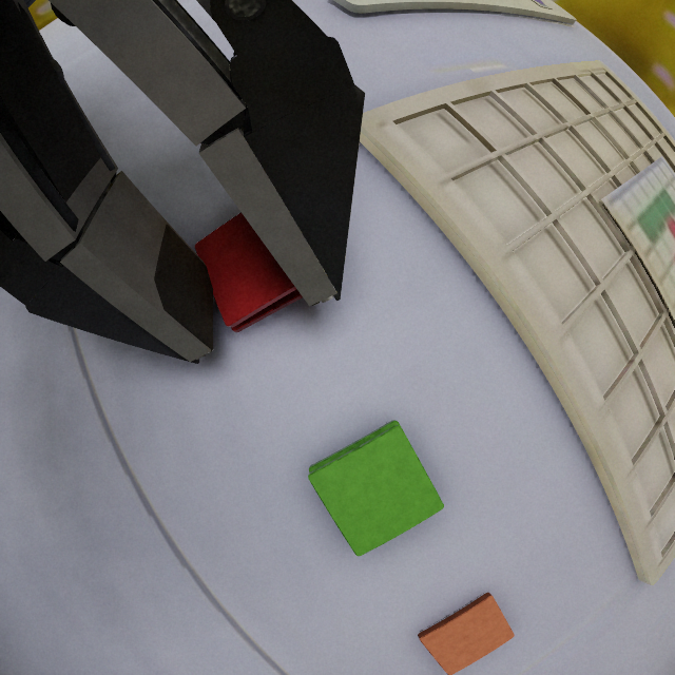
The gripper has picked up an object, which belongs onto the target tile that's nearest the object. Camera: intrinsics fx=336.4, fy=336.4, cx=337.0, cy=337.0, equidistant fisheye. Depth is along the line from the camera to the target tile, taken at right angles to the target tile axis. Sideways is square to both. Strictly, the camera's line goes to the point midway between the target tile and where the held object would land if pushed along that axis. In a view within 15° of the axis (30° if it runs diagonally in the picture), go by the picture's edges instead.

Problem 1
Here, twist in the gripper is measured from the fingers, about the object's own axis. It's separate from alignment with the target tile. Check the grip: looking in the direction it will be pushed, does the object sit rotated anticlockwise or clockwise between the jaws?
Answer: It sits rotated anticlockwise between the jaws.
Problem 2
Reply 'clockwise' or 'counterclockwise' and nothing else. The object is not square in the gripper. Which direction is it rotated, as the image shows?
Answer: counterclockwise
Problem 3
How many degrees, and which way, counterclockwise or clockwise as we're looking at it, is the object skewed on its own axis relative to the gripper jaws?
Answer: 5 degrees counterclockwise
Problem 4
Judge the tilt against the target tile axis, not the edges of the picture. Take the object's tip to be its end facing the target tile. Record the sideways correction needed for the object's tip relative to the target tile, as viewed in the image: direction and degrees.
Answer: Left, 15°
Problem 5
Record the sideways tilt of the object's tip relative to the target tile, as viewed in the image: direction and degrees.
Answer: Right, 15°
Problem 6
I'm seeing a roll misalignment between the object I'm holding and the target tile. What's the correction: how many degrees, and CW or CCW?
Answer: 2° CCW
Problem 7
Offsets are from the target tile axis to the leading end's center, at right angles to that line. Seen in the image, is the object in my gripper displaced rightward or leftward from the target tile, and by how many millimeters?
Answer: Rightward, 1 mm
